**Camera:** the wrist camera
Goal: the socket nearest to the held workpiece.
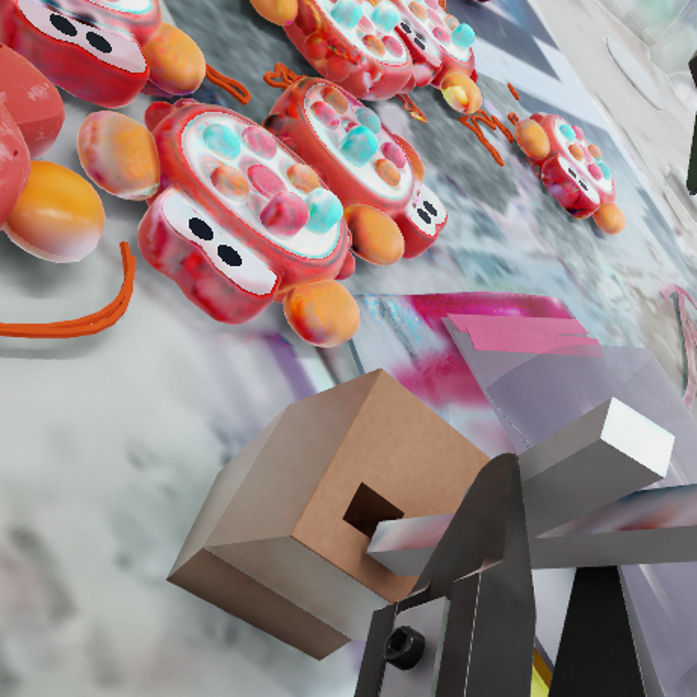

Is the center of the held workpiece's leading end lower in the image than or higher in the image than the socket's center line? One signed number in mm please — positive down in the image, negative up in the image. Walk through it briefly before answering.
Leading end at (388, 549), socket at (374, 516)
Gap along the axis ≈ 2.8 mm
Pushed straight in, it lands at (382, 549)
Its miss has a component of 34.5 px down in the image
Scale that way ≈ 4.33 px/mm
Offset = 34.5 / 4.33 = 8.0 mm
So: +8.0
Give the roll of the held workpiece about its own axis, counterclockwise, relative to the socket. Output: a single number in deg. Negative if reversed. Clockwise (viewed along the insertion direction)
+1
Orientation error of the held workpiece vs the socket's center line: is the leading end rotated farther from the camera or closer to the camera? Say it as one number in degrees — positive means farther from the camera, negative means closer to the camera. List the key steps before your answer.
If it were straight, the held workpiece would be seen about 33° from end-on
It's seen about 41° from end-on
Its tail end leans 41 - 33 = 8° farther from the camera, so its leading end points closer to the camera
So: -8
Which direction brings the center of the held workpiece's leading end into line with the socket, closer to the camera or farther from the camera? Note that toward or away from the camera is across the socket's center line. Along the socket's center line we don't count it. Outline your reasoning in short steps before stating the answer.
Leading end at (388, 549), socket at (374, 516)
Gap along the axis ≈ 2.8 mm
Pushed straight in, it lands at (382, 549)
Its miss has a component of 4.4 px farther from the camera
Scale that way ≈ 3.67 px/mm
Offset = 4.4 / 3.67 = 1.2 mm
So: closer
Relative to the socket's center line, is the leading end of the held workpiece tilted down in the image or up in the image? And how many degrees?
up, 1 deg
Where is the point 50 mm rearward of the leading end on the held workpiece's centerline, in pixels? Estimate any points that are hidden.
(564, 537)
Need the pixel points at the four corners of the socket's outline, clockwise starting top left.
(361, 481), (404, 513), (386, 550), (341, 518)
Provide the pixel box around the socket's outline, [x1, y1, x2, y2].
[341, 481, 404, 550]
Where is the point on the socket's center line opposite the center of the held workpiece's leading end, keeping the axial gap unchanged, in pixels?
(380, 515)
